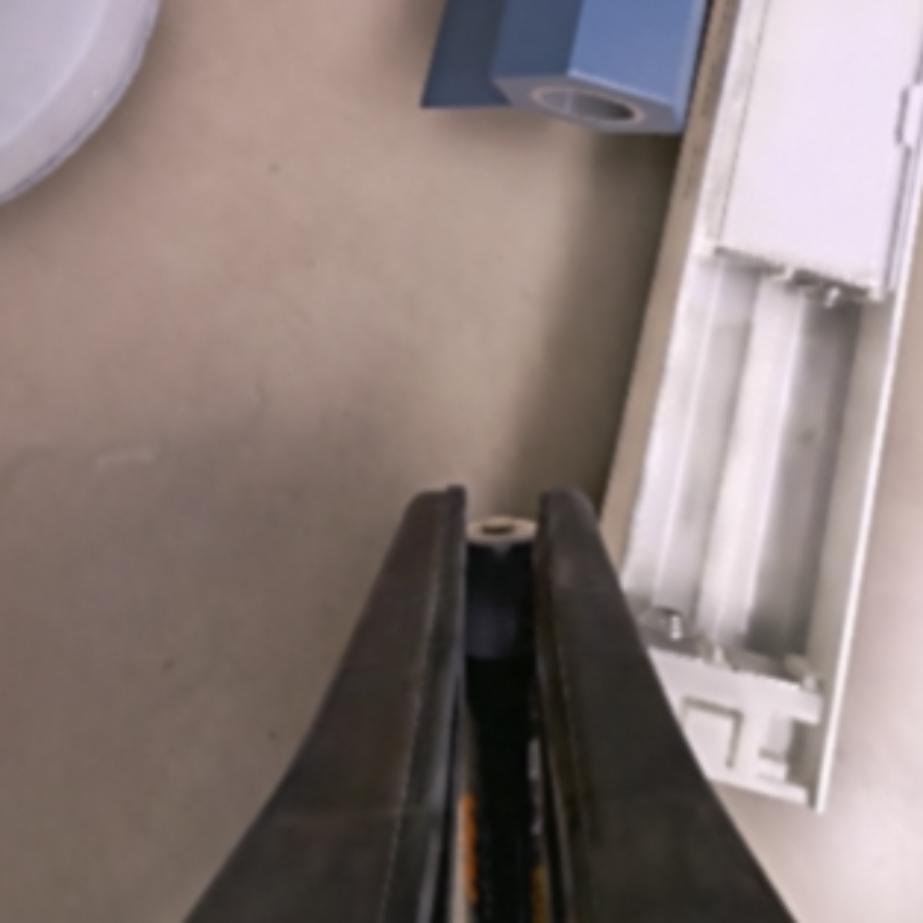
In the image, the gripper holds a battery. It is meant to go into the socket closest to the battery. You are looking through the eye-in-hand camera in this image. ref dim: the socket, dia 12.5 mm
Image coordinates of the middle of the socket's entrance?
x=587, y=106

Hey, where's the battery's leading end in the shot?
x=498, y=520

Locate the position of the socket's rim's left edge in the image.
x=539, y=96

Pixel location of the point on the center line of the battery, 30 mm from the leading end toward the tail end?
x=509, y=827

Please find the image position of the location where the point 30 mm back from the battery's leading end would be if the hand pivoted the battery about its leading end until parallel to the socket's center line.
x=434, y=824

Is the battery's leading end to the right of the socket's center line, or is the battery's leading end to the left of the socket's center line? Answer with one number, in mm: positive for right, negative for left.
-0.3

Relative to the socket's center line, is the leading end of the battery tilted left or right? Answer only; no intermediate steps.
Left

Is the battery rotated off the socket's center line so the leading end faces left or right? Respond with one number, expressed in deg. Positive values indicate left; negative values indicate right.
+14.8

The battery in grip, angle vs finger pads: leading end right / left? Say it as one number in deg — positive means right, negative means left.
-1.9

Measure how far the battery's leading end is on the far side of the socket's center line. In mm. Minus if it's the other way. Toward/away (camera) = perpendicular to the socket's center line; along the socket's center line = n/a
-4.9

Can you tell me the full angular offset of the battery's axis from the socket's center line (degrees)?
15.0°
